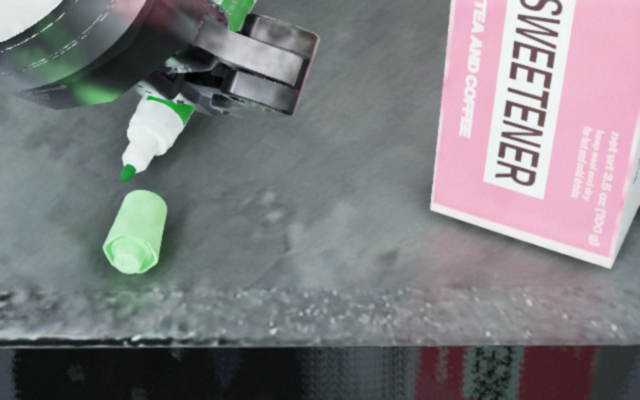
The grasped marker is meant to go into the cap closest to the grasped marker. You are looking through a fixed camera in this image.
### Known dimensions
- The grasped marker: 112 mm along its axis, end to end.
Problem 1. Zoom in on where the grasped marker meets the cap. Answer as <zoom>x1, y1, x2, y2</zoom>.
<zoom>60, 90, 210, 240</zoom>
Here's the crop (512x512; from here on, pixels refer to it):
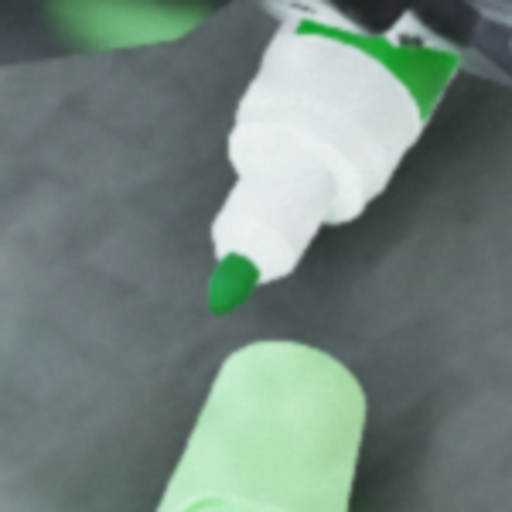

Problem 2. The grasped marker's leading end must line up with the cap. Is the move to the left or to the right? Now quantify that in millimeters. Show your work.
Leading end at [215, 311], cap at [291, 395]
Gap along the axis ≈ 6.9 mm
Pushed straight in, it lands at [200, 359]
Its miss has a component of 98.4 px to the left
Scale that way ≈ 10.02 px/mm
Offset = 98.4 / 10.02 = 9.8 mm
So: right, 9.8 mm

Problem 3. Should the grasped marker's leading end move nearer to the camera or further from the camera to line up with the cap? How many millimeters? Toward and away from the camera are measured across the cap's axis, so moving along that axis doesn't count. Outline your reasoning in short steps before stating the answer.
Leading end at [215, 311], cap at [291, 395]
Gap along the axis ≈ 6.9 mm
Pushed straight in, it lands at [200, 359]
Its miss has a component of 6.6 px nearer to the camera
Scale that way ≈ 6.8 px/mm
Offset = 6.6 / 6.8 = 1.0 mm
So: further, 1.0 mm

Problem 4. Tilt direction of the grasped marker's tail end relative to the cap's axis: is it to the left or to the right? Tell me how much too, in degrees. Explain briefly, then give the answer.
Leading end at [215, 311]
30 mm back along its center line: [340, 96]
If it were straight, that would be at [281, 110]
The difference has a component of 51.9 px to the right
At about 9.72 px/mm, that's 51.9 / 9.72 = 5.3 mm
Its tail end leans asin(5.3 / 30) = 10° that way, so its leading end points to the left
So: right, 10°

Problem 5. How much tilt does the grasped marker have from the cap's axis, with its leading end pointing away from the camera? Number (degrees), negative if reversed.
11

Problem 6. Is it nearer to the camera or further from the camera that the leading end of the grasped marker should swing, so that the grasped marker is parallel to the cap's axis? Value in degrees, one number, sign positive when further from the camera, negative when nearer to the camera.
-11
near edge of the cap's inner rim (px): [306, 350]
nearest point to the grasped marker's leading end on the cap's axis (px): [307, 347]
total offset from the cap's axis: 9.9 mm
